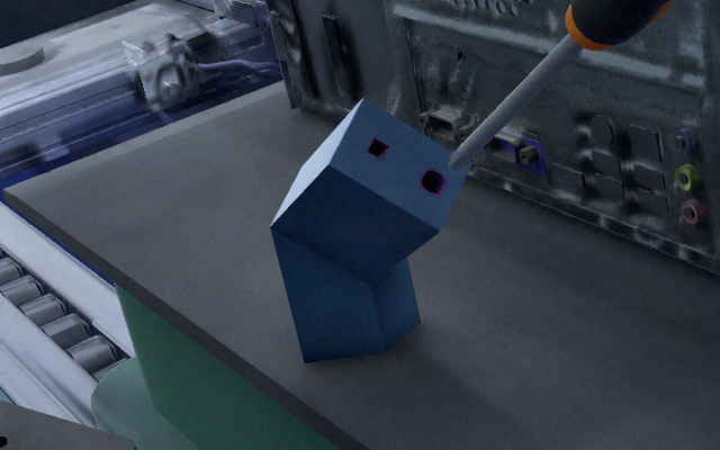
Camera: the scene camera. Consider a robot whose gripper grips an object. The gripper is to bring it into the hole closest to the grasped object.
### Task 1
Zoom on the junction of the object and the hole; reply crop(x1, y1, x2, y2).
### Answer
crop(390, 100, 510, 220)
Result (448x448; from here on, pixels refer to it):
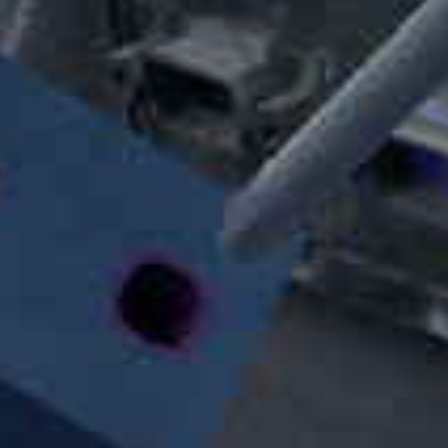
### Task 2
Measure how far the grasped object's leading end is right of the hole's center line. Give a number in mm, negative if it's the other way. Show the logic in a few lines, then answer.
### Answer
Leading end at (229, 249), hole at (160, 304)
Gap along the axis ≈ 10.7 mm
Pushed straight in, it lands at (169, 299)
Its miss has a component of 9.0 px right
Scale that way ≈ 13.96 px/mm
Offset = 9.0 / 13.96 = 0.6 mm
Final answer: 0.6
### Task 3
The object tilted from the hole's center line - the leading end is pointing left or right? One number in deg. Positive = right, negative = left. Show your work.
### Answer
Leading end at (229, 249)
30 mm back along its center line: (399, 77)
If it were straight, that would be at (413, 94)
The difference has a component of 12.7 px left
At about 15.3 px/mm, that's 12.7 / 15.3 = 0.8 mm
Its tail end leans asin(0.8 / 30) = 2° that way, so its leading end points right
Final answer: 2
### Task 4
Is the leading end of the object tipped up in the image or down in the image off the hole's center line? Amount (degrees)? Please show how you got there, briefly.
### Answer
Leading end at (229, 249)
30 mm back along its center line: (399, 77)
If it were straight, that would be at (413, 94)
The difference has a component of 15.4 px up in the image
At about 15.28 px/mm, that's 15.4 / 15.28 = 1.0 mm
Its tail end leans asin(1.0 / 30) = 2° that way, so its leading end points down in the image
Final answer: 2° down
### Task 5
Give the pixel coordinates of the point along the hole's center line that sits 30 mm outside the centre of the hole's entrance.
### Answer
(334, 157)
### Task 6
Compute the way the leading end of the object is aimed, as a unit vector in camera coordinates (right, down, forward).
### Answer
[-0.29, 0.32, 0.90]
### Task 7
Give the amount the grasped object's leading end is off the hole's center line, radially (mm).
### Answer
0.8
